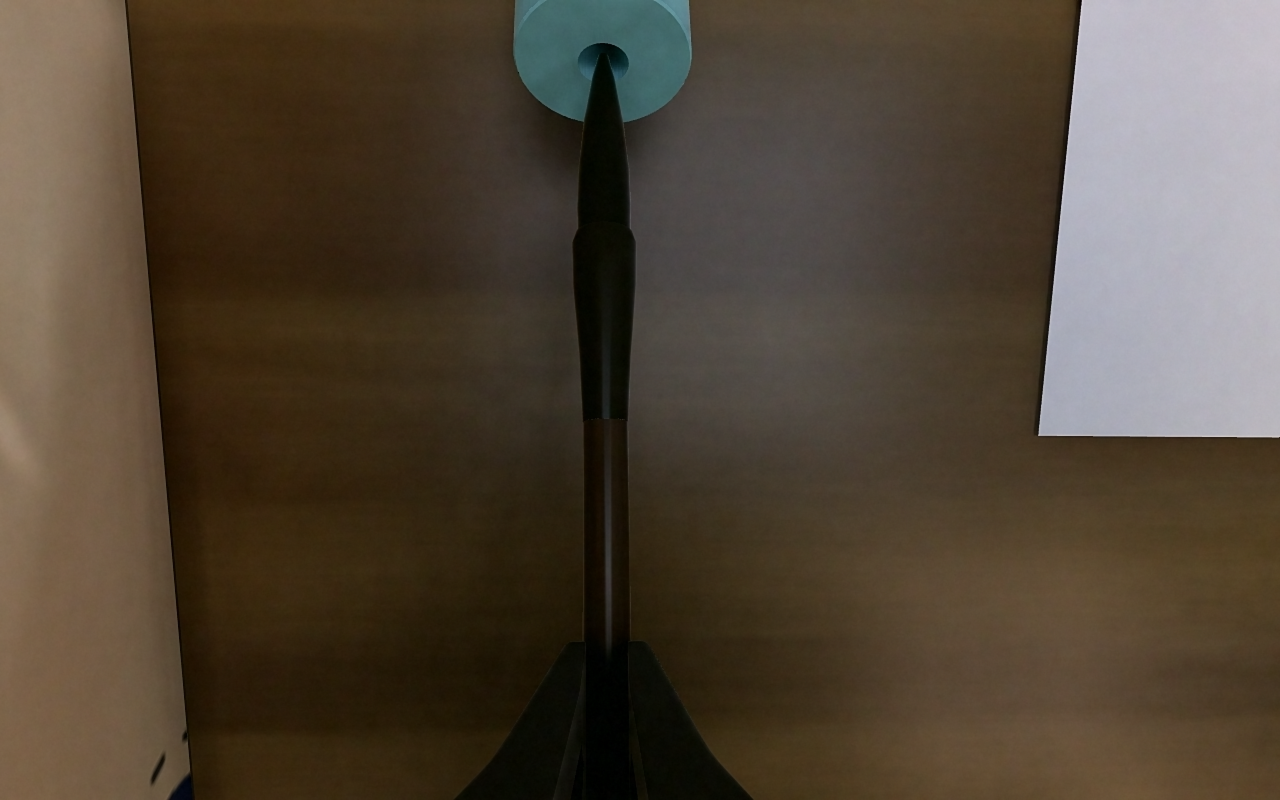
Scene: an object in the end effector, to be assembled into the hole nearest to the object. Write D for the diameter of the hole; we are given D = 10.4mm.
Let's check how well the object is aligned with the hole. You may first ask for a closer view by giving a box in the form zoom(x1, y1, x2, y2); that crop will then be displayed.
zoom(520, 0, 740, 220)
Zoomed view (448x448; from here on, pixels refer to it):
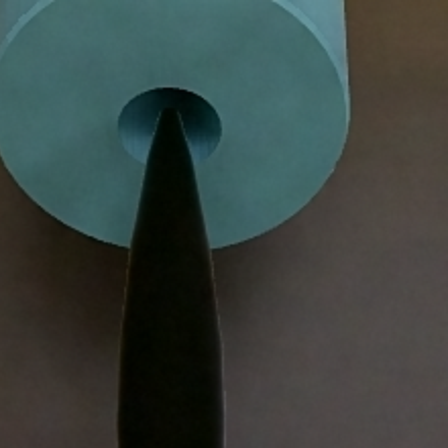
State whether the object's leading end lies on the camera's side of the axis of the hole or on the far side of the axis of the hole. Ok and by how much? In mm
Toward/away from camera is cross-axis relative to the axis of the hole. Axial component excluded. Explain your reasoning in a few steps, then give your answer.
Leading end at x=169, y=109, hole at x=169, y=130
Gap along the axis ≈ 1.8 mm
Pushed straight in, it lands at x=169, y=93
Its miss has a component of 36.0 px towards the camera
Scale that way ≈ 8.12 px/mm
Offset = 36.0 / 8.12 = 4.4 mm
Final answer: 4.4 mm to the camera's side
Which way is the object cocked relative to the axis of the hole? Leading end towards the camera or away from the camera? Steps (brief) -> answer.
Leading end at x=169, y=109
30 mm back along its center line: x=171, y=396
If it were straight, that would be at x=171, y=380
The difference has a component of 17.8 px away from the camera
At about 6.53 px/mm, that's 17.8 / 6.53 = 2.7 mm
Its back end leans asin(2.7 / 30) = 5° that way, so its leading end points towards the camera
Final answer: towards
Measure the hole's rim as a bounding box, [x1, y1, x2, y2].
[117, 87, 221, 169]
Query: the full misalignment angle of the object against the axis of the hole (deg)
5
